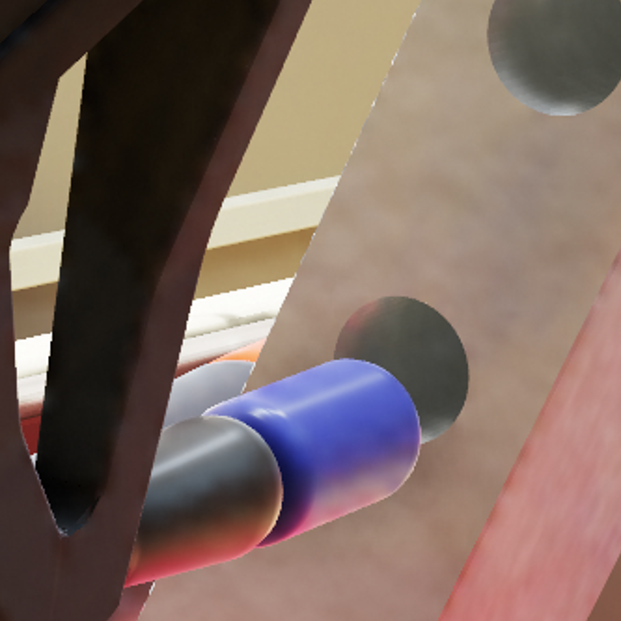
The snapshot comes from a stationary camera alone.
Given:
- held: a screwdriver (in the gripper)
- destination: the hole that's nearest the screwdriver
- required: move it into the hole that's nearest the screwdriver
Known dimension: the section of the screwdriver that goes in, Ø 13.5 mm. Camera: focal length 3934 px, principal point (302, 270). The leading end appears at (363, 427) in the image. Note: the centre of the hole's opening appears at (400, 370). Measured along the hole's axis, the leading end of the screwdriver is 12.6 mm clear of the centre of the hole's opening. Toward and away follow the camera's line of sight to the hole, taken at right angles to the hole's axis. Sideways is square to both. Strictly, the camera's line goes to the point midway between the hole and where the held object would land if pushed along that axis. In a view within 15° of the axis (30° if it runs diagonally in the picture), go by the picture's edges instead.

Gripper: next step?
Move the screwdriver 3.6 mm up in the image and 0.9 mm away from the camera. Then guide it straight in.

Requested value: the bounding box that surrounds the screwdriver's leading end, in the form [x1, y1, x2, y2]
[300, 356, 426, 498]

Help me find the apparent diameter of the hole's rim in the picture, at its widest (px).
151 px

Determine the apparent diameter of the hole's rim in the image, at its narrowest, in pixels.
132 px

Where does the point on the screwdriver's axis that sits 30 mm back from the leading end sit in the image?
(200, 493)

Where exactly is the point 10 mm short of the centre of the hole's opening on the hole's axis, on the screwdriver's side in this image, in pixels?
(353, 389)

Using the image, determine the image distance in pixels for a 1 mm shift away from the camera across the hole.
9.2

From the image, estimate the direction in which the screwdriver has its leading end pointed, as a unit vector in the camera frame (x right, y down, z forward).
[0.48, -0.15, 0.86]

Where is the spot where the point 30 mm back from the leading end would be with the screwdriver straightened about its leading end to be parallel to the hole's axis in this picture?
(205, 492)

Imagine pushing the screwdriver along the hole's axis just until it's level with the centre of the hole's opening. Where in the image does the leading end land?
(422, 403)

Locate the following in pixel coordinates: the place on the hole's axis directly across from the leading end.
(340, 394)
